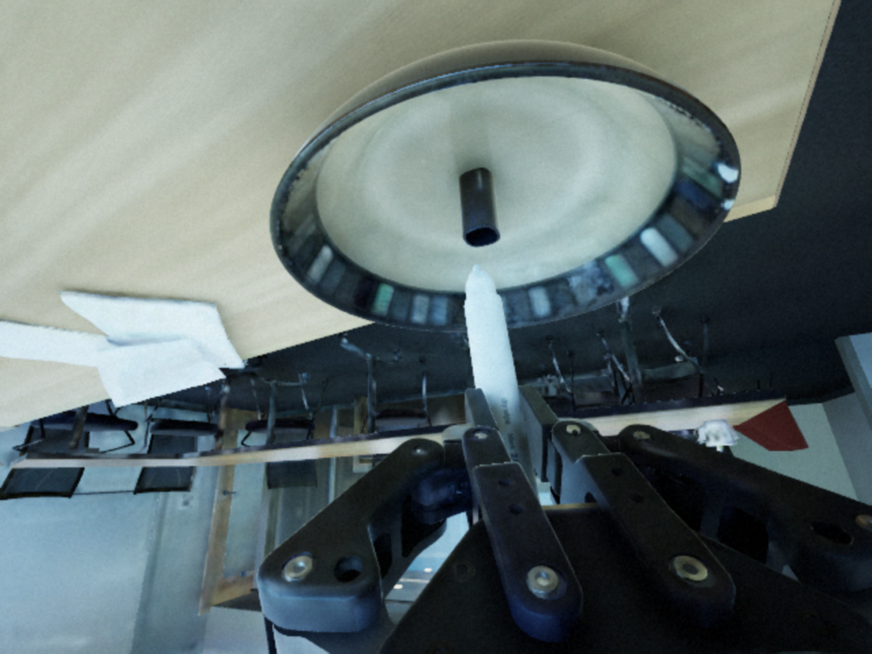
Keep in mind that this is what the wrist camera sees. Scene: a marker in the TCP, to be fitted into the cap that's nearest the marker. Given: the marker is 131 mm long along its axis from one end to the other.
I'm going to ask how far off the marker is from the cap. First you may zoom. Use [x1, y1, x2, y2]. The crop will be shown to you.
[400, 200, 540, 340]
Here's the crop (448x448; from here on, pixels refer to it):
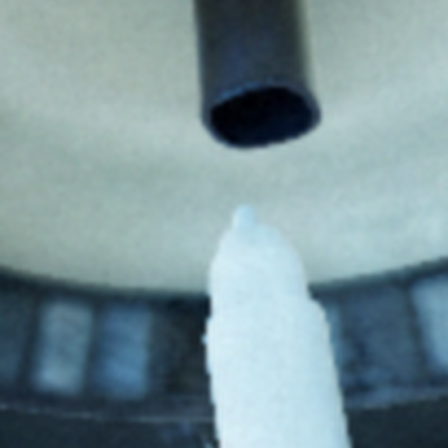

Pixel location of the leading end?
(244, 209)

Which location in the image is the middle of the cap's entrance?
(261, 117)

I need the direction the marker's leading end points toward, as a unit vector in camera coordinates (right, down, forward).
[-0.07, -0.84, 0.54]

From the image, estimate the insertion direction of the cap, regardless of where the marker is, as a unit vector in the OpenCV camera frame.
[-0.04, -0.94, 0.35]

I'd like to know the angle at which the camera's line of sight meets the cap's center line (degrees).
58

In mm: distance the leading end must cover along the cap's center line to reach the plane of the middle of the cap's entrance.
8 mm

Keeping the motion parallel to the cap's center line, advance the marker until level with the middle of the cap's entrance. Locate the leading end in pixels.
(240, 165)

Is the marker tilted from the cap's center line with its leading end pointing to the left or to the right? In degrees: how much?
3° left

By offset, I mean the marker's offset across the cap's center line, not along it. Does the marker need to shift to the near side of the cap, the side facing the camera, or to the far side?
near

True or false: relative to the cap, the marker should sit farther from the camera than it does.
False

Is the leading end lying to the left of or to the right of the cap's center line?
left

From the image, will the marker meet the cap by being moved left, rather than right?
No

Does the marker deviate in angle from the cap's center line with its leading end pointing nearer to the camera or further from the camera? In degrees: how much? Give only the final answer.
12° further
